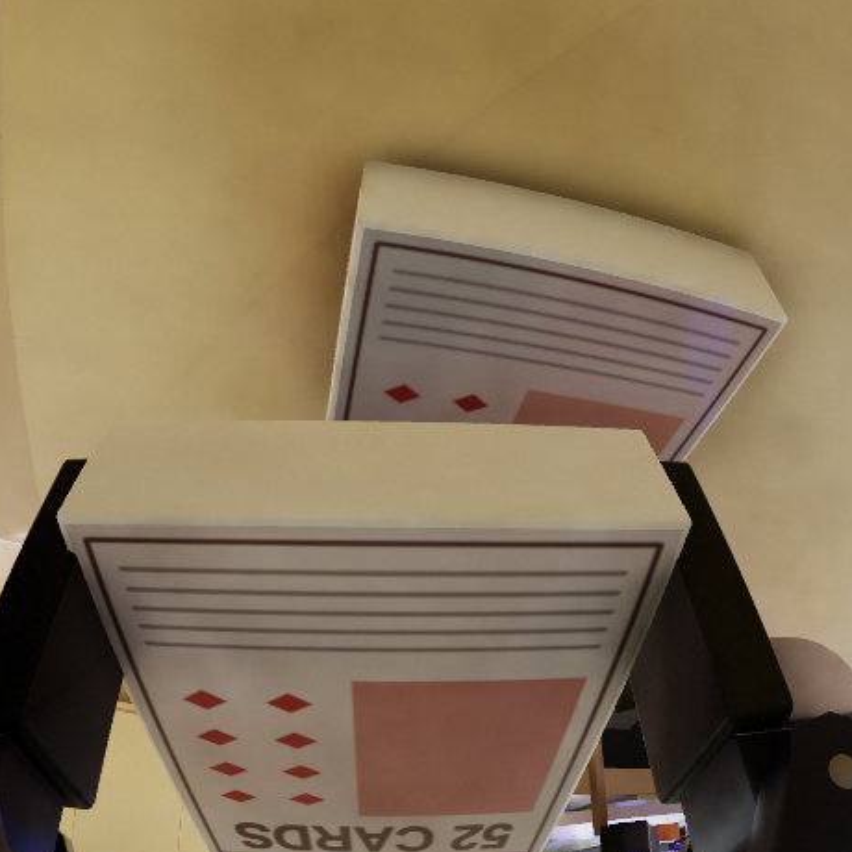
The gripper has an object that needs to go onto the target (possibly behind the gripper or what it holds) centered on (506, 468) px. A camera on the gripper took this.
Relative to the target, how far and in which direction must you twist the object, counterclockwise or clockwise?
Twist it 8° clockwise.

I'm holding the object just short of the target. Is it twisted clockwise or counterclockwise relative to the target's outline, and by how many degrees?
Counterclockwise, 8 degrees.

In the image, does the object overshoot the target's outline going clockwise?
No.

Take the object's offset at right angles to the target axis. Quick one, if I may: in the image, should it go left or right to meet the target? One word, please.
right

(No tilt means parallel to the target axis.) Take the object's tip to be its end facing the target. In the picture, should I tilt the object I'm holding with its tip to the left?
No

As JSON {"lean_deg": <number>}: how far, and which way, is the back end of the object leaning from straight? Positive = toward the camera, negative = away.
{"lean_deg": 17}

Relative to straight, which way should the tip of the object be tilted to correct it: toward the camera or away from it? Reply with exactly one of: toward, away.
toward

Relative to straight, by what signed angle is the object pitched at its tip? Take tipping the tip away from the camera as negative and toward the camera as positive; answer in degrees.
-17°

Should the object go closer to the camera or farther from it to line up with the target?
Closer

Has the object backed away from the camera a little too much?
Yes

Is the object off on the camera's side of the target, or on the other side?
the other side
